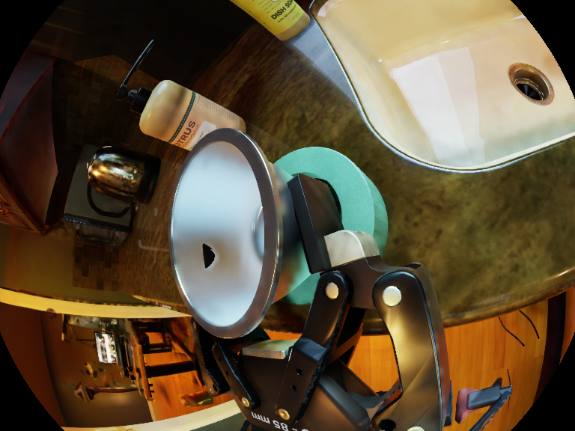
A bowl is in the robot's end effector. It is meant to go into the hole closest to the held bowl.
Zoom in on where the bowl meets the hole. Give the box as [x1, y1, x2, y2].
[160, 120, 370, 330]
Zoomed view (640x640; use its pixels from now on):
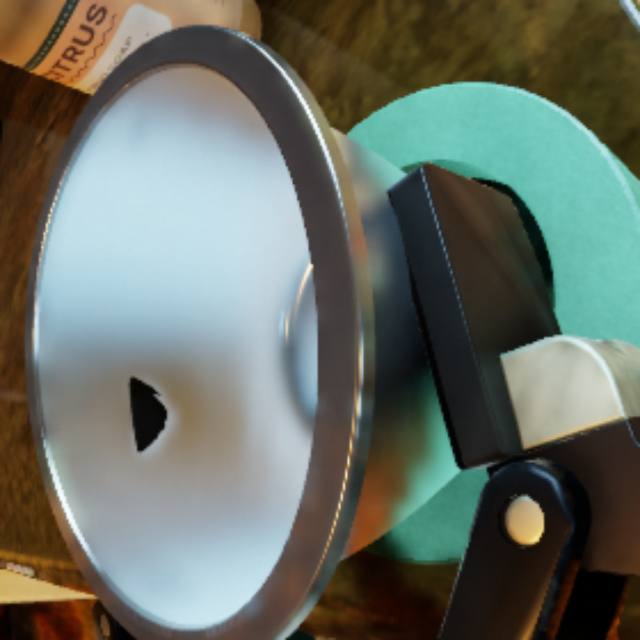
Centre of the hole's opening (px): x=408, y=312
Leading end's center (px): x=387, y=343
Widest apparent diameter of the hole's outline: 318 px
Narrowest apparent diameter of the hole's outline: 249 px
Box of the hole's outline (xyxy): [298, 159, 554, 473]
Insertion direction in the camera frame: [0.64, 0.18, 0.75]
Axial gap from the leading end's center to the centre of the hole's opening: 5.9 mm
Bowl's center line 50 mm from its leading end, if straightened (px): x=171, y=299
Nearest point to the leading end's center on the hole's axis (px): x=390, y=307
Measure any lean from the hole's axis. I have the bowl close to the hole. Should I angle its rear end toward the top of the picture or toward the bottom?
Top
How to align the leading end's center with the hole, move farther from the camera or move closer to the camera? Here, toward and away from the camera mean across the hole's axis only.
Farther
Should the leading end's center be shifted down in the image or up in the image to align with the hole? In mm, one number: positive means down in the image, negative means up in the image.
-7.3
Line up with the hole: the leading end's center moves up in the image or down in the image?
Up
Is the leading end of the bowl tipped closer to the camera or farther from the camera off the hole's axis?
Farther
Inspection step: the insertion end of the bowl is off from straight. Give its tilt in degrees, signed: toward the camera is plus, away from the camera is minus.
-2°
